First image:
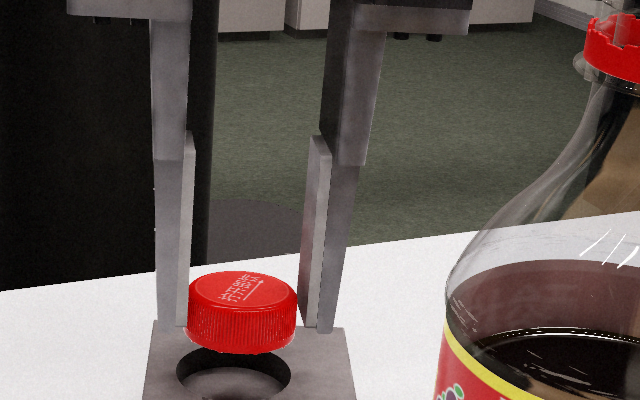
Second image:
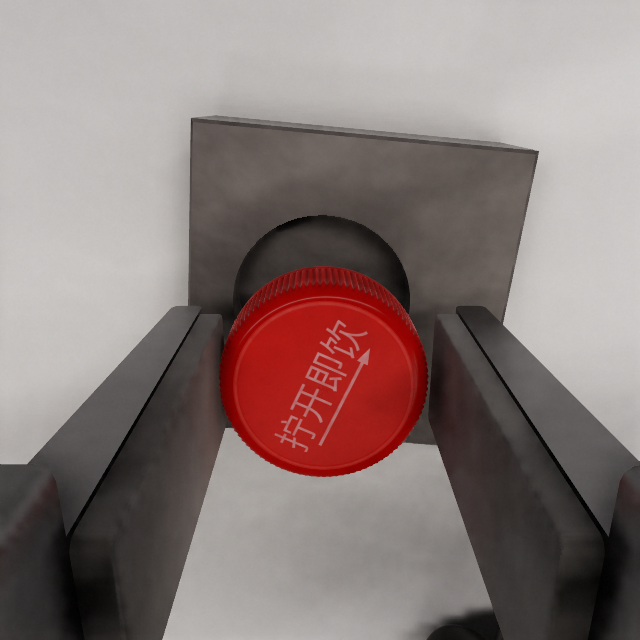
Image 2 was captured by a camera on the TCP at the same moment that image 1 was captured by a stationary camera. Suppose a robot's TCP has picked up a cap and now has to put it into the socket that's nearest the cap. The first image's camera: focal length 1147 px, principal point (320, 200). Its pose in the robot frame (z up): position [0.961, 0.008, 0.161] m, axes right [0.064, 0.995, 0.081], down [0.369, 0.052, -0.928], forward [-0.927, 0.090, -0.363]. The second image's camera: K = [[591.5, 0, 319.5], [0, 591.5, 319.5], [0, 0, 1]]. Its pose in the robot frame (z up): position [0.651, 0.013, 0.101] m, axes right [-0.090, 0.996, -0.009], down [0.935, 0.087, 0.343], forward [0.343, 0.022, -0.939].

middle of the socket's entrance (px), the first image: (233, 371)
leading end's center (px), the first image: (239, 331)
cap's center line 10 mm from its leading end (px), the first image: (241, 297)
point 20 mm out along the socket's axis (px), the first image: (237, 306)
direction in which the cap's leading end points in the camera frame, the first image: [-0.09, 0.95, 0.30]
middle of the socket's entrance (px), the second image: (321, 303)
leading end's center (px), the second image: (322, 358)
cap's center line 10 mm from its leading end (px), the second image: (323, 381)
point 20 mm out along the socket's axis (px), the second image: (320, 346)
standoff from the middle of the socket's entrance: 14.6 mm
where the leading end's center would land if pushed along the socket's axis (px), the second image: (323, 325)
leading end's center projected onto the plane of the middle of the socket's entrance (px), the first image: (236, 379)
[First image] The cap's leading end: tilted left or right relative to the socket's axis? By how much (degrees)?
0 degrees
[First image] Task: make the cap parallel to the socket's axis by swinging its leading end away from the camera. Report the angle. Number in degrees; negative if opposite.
4
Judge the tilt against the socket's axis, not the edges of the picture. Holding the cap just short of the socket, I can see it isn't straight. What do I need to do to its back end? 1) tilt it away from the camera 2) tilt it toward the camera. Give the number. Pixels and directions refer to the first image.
2
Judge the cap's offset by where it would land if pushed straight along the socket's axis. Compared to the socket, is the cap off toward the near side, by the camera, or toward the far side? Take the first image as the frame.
Toward the near side, 4.1 mm.
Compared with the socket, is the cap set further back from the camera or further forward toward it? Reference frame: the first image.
Further forward
